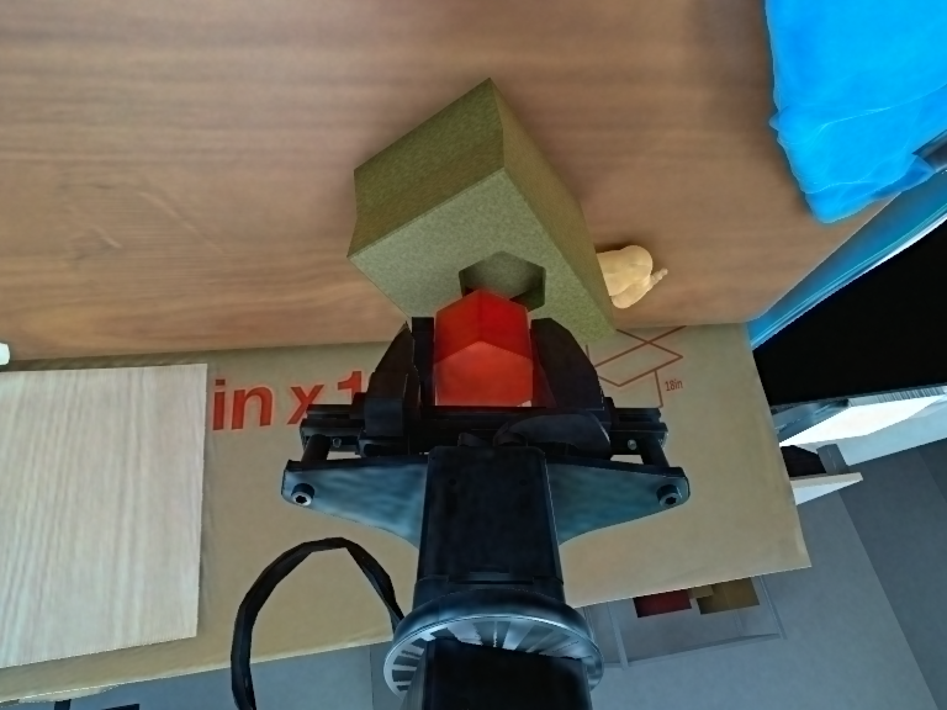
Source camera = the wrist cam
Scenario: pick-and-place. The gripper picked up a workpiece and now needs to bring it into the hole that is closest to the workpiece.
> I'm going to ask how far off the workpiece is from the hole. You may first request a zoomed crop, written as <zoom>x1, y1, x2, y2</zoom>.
<zoom>350, 210, 570, 430</zoom>
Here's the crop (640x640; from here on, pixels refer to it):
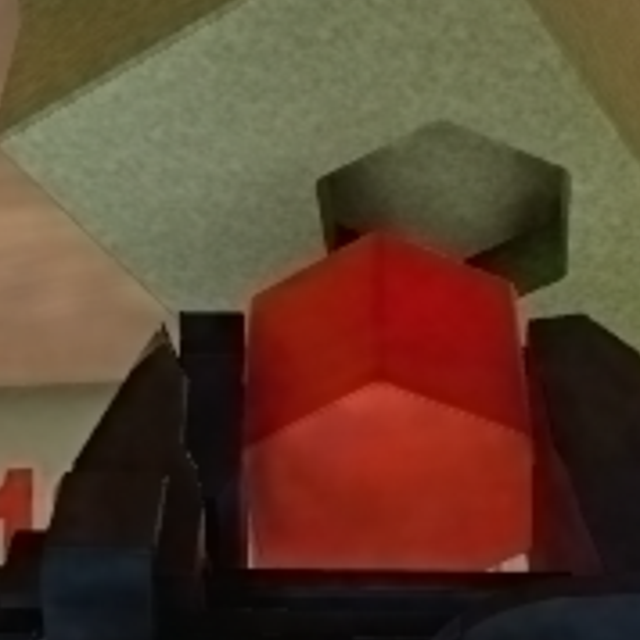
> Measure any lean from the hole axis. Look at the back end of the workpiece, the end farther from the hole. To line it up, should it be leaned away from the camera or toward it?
Away
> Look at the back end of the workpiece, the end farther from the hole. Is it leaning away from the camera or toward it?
Toward it
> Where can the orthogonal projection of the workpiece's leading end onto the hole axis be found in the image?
[446, 345]
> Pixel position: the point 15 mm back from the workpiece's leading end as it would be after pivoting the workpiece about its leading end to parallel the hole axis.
[384, 441]
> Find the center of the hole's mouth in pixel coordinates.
[444, 229]
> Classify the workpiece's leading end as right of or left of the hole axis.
left
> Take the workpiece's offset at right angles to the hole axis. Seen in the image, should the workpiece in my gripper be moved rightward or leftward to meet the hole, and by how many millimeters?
Rightward, 7 mm
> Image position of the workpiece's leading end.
[385, 346]
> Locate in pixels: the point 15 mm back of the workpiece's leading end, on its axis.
[387, 431]
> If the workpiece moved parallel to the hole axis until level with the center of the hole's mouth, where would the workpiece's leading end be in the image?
[387, 231]
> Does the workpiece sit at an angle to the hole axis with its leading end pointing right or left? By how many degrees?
1.5 degrees left
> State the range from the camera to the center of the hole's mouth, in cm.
21.0 cm
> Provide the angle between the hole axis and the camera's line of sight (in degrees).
42.0
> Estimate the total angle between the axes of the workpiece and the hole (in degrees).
6.4
